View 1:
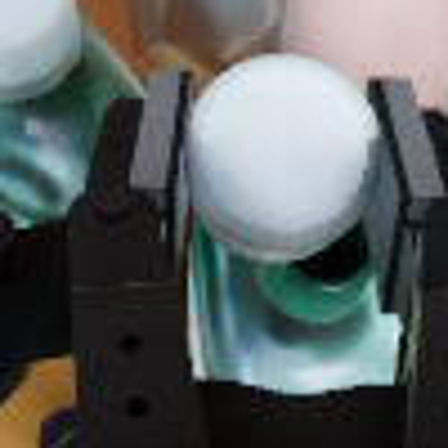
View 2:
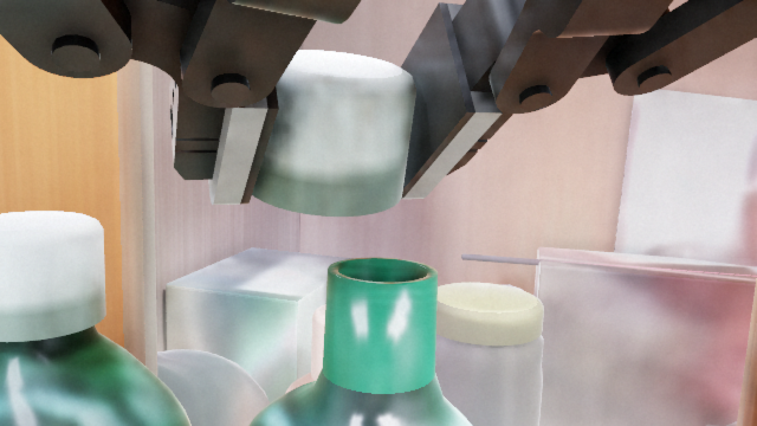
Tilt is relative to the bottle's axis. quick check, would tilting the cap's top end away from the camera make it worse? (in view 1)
no
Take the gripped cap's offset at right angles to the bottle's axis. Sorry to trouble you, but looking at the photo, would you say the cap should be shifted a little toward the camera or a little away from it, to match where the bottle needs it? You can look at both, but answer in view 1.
toward
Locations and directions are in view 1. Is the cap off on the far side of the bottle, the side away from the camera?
Yes
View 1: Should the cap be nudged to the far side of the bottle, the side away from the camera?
No
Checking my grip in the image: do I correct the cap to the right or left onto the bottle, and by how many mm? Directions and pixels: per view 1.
Right, 12 mm
